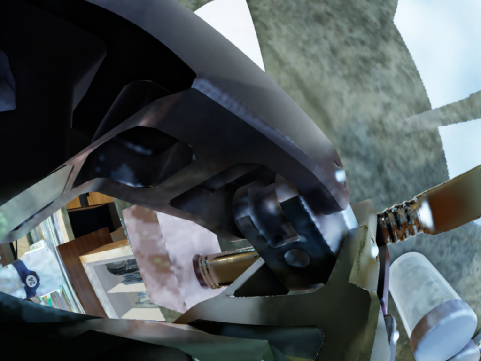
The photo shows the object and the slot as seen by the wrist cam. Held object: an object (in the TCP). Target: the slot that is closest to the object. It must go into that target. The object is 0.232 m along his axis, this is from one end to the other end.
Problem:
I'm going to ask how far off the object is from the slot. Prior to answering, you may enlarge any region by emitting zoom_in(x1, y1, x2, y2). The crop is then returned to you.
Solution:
zoom_in(160, 200, 260, 300)
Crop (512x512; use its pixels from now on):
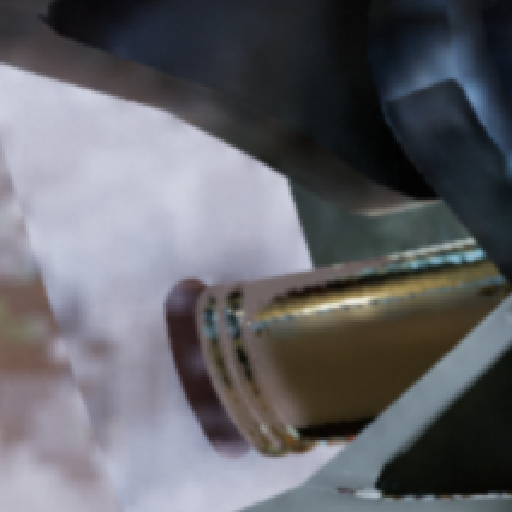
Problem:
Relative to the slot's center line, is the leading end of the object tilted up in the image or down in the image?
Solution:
down
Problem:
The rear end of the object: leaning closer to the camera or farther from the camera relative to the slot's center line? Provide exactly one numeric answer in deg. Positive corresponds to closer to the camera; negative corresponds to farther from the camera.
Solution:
-3
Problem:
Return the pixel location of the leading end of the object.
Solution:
[230, 374]
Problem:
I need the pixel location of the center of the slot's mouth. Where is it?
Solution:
[213, 370]
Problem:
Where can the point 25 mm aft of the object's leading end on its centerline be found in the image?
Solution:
[401, 344]
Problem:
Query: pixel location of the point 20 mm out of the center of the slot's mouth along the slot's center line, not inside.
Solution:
[336, 374]
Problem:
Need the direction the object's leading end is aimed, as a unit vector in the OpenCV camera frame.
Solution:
[-0.78, 0.36, 0.52]
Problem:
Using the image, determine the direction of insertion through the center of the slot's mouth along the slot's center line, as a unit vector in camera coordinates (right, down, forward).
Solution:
[-0.75, 0.25, 0.61]
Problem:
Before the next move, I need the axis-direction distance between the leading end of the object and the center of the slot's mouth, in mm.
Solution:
3.4 mm
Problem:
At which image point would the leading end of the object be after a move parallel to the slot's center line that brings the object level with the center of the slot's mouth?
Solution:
[211, 373]
